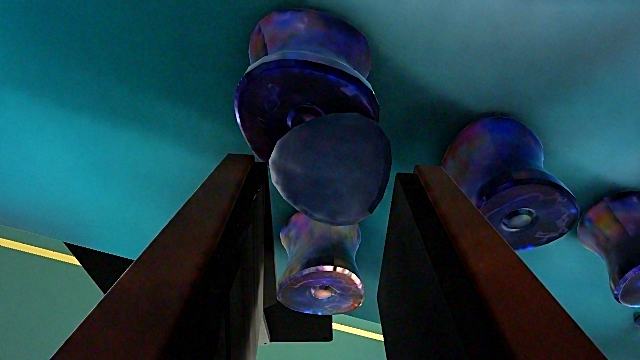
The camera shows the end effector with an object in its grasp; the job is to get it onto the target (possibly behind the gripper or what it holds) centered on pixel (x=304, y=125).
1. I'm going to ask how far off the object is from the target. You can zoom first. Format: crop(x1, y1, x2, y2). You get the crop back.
crop(170, 0, 460, 290)
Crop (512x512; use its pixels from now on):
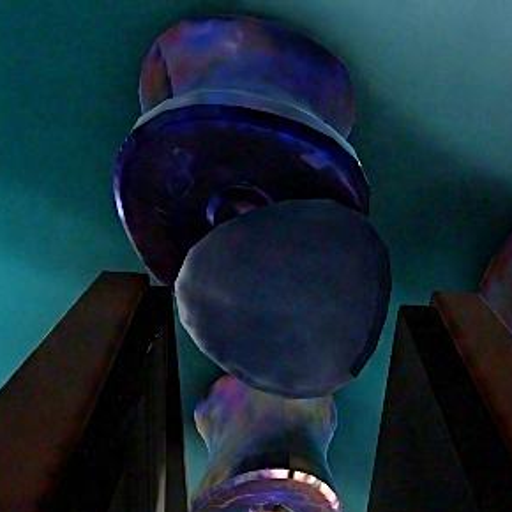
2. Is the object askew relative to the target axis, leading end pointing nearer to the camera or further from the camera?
Further
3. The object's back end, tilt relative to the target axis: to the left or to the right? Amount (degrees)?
Left, 0.3°
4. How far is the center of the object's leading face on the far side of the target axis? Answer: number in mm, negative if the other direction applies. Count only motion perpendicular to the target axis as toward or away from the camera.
+6.2
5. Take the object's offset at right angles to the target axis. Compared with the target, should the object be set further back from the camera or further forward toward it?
Further forward
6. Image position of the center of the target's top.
[237, 222]
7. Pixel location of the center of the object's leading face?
[287, 298]
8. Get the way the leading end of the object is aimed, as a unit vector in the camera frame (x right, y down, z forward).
[0.01, -0.38, 0.92]
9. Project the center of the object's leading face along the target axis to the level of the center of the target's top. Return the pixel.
[287, 275]
